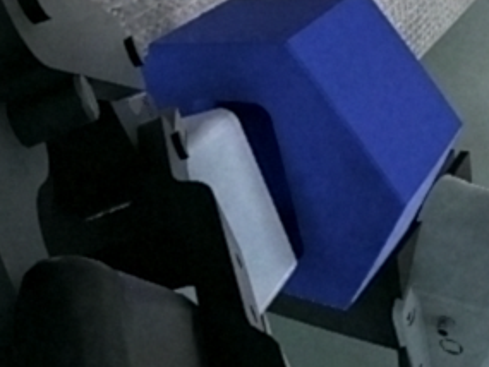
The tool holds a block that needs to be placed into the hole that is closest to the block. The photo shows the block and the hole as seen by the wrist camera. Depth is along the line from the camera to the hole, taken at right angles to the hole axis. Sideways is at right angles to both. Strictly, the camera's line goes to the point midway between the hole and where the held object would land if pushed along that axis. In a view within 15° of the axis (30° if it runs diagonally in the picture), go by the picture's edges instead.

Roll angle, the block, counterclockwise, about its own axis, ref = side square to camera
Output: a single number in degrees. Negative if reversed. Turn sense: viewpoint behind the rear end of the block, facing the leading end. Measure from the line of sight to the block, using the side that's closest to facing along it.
-29
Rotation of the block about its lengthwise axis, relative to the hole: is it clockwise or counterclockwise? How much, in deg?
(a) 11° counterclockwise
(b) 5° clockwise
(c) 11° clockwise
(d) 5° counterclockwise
a
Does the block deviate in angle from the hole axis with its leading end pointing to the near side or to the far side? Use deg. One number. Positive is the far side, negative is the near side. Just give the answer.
+10
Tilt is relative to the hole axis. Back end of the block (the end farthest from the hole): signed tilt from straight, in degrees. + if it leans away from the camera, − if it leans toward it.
-10°
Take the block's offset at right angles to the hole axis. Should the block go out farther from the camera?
Yes
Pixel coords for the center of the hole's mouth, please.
(249, 181)
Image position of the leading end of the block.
(227, 199)
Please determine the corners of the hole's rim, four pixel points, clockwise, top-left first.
(188, 98), (267, 103), (306, 261), (233, 243)
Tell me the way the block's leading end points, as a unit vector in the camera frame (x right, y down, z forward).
[0.57, -0.36, 0.74]
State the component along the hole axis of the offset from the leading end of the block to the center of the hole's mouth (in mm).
11.4 mm
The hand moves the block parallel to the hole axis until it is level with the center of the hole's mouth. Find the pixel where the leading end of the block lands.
(252, 176)
